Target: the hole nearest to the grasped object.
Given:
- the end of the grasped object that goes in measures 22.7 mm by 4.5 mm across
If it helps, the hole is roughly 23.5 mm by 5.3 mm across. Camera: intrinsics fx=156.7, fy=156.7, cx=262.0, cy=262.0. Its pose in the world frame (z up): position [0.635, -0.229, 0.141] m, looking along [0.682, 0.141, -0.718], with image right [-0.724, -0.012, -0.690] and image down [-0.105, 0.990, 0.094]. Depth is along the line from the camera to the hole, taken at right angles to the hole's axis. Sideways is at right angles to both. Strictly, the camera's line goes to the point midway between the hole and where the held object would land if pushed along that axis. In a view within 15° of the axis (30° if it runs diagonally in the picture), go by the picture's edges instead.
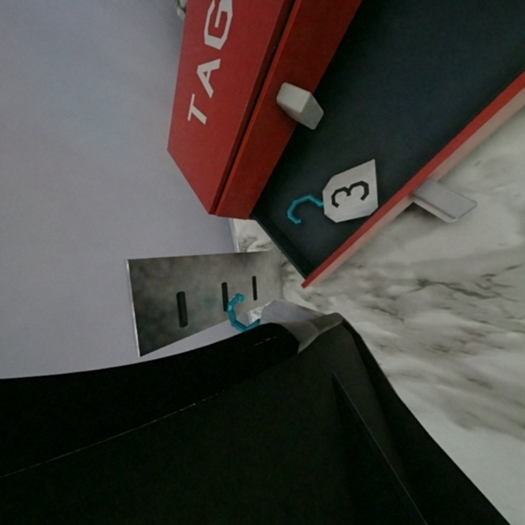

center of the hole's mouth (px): (225, 296)
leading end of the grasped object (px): (229, 305)
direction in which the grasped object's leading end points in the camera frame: [-0.69, -0.10, 0.72]
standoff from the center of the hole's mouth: 10.4 mm
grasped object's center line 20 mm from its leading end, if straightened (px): (247, 312)
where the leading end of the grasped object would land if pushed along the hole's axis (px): (221, 303)
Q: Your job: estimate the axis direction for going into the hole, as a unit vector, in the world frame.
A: [1.00, 0.10, 0.00]
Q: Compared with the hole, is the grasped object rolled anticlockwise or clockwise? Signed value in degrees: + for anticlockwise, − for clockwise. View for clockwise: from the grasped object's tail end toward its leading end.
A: -11
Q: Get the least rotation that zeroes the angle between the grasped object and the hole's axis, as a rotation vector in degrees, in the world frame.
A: [0, -3, 5]
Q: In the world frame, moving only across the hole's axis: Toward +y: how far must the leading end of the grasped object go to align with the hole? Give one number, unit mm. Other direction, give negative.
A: -4.0
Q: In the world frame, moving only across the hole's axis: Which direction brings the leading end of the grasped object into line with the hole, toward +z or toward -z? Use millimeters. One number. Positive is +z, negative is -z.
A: -3.9
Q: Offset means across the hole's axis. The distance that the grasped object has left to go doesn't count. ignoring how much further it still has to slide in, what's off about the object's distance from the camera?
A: it's too close
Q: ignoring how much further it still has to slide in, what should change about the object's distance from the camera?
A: make it farther
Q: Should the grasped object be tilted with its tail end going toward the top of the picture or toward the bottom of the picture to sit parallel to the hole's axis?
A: up
